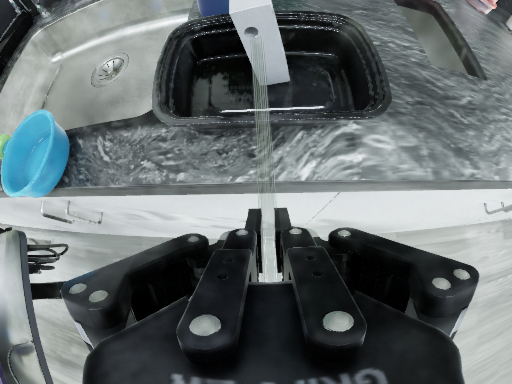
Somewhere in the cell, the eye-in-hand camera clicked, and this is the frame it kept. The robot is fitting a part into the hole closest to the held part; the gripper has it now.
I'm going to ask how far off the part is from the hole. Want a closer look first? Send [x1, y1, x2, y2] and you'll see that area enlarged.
[200, 0, 300, 100]
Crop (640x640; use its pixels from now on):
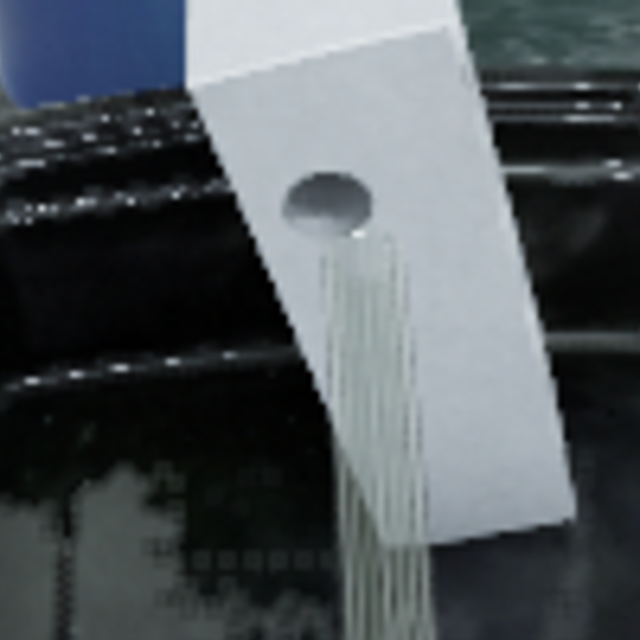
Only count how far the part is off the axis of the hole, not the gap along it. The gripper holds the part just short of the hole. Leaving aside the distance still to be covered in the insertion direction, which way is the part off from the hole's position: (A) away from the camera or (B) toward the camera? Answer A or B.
B
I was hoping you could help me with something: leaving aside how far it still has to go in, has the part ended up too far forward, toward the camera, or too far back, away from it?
forward
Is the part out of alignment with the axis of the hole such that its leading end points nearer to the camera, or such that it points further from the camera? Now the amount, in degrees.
Further, 1 deg
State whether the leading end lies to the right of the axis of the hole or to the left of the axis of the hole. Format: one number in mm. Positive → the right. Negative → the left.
4.1
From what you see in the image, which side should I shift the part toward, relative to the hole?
The left
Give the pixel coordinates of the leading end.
x=362, y=253
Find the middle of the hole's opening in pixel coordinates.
x=327, y=206
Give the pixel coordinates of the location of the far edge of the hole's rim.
x=331, y=240
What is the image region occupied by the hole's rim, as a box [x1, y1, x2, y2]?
[281, 172, 373, 240]
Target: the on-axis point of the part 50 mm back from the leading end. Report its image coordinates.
x=382, y=525
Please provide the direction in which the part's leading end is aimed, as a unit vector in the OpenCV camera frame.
[-0.04, -0.96, 0.28]
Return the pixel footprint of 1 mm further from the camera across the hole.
5.5
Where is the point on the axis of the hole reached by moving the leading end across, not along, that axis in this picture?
x=332, y=266
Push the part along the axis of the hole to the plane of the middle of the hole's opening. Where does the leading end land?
x=357, y=194
